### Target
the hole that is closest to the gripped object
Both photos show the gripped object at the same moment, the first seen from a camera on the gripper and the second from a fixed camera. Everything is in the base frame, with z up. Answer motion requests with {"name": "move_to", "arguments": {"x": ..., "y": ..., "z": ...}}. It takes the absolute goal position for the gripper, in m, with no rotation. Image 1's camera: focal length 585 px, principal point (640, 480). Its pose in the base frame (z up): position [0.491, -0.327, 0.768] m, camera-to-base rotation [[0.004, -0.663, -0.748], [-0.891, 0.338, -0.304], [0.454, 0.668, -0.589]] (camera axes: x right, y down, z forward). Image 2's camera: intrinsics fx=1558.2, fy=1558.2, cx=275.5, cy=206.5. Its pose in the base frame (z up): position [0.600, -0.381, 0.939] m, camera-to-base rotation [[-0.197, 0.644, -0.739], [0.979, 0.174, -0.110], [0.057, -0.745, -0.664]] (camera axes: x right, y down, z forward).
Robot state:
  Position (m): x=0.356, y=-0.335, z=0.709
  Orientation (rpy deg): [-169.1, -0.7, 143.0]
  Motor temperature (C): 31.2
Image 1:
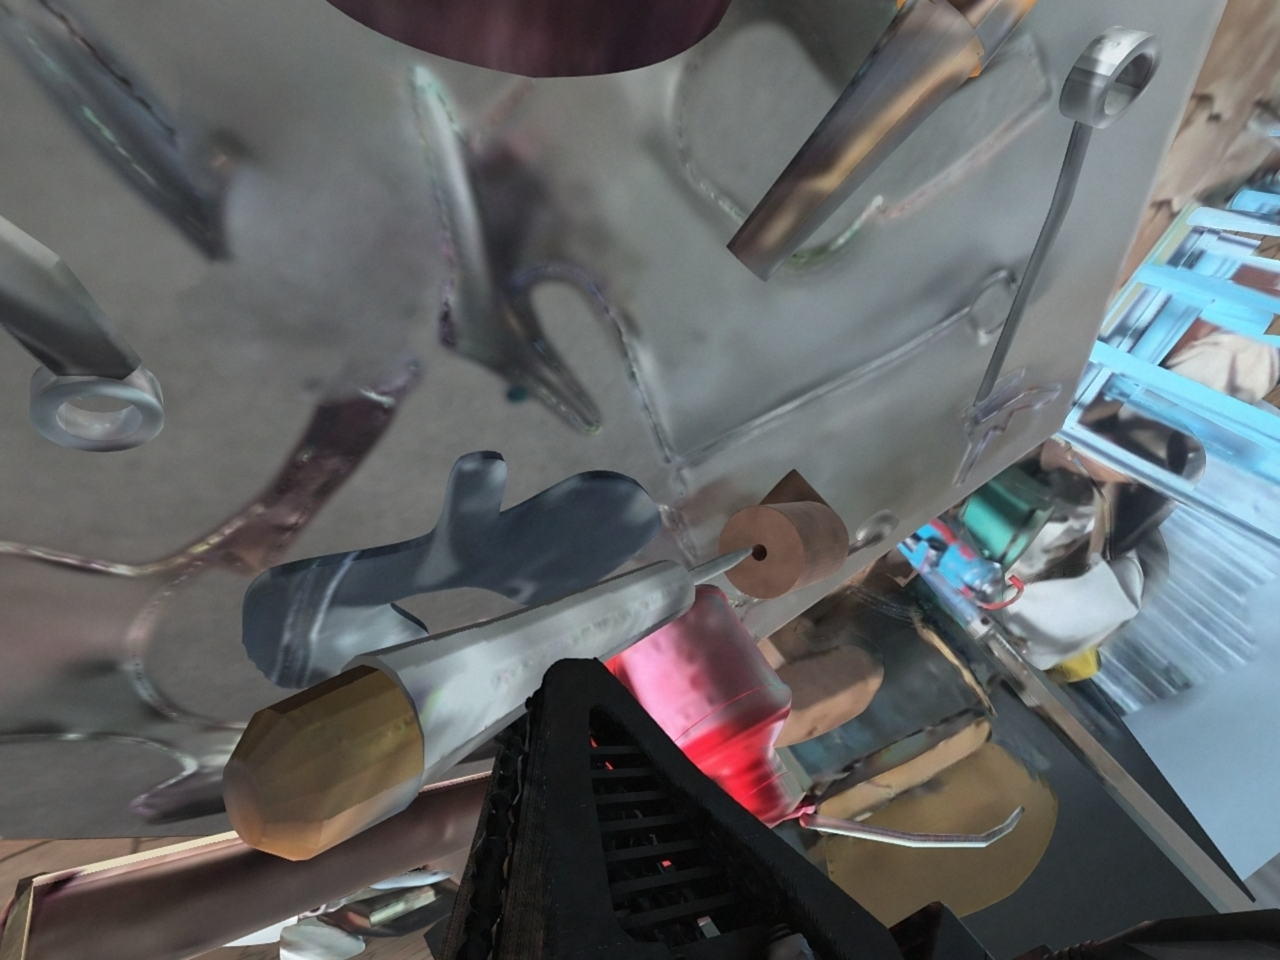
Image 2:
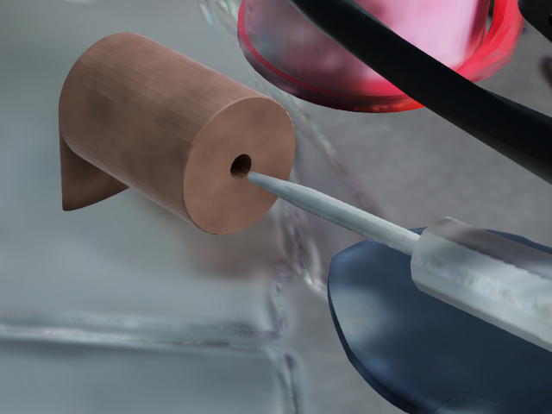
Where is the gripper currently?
x=0.356, y=-0.335, z=0.709
